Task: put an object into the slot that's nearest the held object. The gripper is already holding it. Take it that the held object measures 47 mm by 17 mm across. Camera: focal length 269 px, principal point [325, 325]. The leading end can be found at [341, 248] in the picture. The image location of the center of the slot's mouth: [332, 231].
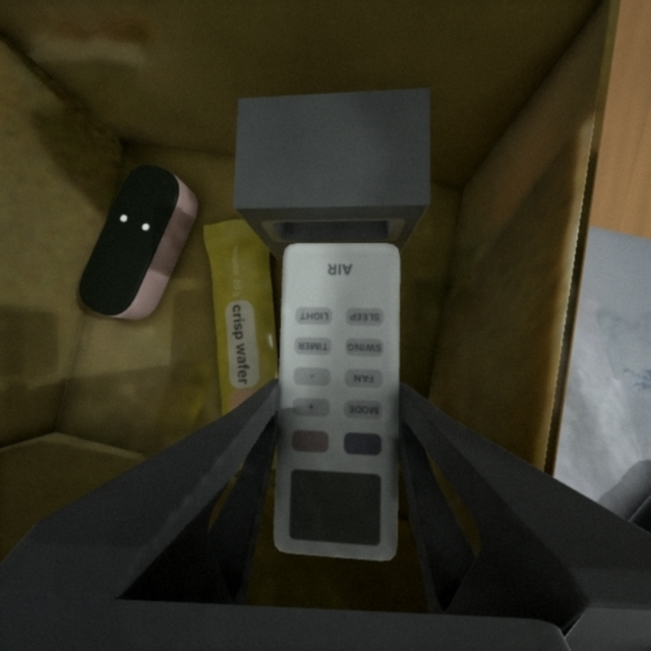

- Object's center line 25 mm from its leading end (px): [339, 306]
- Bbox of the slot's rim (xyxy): [270, 220, 394, 240]
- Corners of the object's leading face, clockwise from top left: [286, 241], [396, 241], [389, 254], [294, 254]
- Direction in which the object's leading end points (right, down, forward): [0.02, -1.00, 0.06]
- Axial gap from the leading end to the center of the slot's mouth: 8.3 mm
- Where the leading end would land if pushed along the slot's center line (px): [341, 229]

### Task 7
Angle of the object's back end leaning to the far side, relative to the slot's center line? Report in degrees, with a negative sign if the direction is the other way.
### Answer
1

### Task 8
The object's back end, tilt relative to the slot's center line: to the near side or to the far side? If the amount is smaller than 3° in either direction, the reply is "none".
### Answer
none

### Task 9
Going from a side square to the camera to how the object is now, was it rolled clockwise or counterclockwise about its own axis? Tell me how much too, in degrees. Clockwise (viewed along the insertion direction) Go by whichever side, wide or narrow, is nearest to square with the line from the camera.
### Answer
Counterclockwise, 1°

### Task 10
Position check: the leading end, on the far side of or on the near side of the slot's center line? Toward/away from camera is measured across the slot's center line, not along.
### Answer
Near side

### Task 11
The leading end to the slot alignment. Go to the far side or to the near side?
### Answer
Far side

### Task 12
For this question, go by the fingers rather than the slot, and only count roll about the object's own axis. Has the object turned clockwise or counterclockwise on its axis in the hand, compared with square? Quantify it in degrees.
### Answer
Counterclockwise, 3°

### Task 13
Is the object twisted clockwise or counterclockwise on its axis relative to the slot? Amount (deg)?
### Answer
Clockwise, 1°
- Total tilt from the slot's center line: 1°
